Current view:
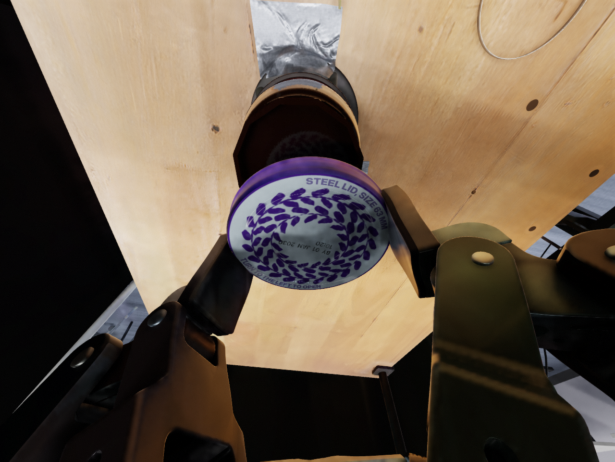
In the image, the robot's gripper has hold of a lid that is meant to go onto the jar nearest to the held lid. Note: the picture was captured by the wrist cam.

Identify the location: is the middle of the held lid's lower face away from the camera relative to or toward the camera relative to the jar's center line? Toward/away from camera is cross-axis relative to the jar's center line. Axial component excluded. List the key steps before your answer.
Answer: Leading end at [309, 231], jar at [298, 173]
Gap along the axis ≈ 21.2 mm
Pushed straight on, it lands at [309, 207]
Its miss has a component of 33.3 px away from the camera
Scale that way ≈ 1.87 px/mm
Offset = 33.3 / 1.87 = 17.8 mm
Answer: away

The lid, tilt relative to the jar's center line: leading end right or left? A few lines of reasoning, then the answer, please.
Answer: Leading end at [309, 231]
10 mm back along its center line: [310, 248]
If it were straight, that would be at [309, 246]
The difference has a component of 0.7 px right
At about 2.51 px/mm, that's 0.7 / 2.51 = 0.3 mm
Its rear end leans asin(0.3 / 10) = 2° that way, so its leading end points left
Answer: left

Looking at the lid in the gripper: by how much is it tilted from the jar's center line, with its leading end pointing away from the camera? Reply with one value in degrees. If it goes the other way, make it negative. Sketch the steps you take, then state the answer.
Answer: Leading end at [309, 231]
10 mm back along its center line: [310, 248]
If it were straight, that would be at [309, 246]
The difference has a component of 2.0 px away from the camera
At about 1.91 px/mm, that's 2.0 / 1.91 = 1.0 mm
Its rear end leans asin(1.0 / 10) = 6° that way, so its leading end points toward the camera
Answer: -6

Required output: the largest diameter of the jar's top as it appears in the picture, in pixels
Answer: 131 px

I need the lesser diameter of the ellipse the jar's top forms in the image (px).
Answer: 126 px

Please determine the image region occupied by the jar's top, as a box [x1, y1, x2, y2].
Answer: [232, 98, 362, 225]

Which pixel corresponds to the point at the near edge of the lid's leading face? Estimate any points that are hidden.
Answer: [314, 155]

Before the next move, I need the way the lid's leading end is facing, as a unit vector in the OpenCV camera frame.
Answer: [-0.02, -0.68, 0.74]

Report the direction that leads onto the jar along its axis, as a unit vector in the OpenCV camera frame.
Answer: [0.00, -0.59, 0.81]

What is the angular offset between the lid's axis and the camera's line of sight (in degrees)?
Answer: 43°

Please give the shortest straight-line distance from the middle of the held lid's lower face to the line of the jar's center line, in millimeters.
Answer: 18.7 mm

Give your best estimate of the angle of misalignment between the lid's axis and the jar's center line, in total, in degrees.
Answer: 6°
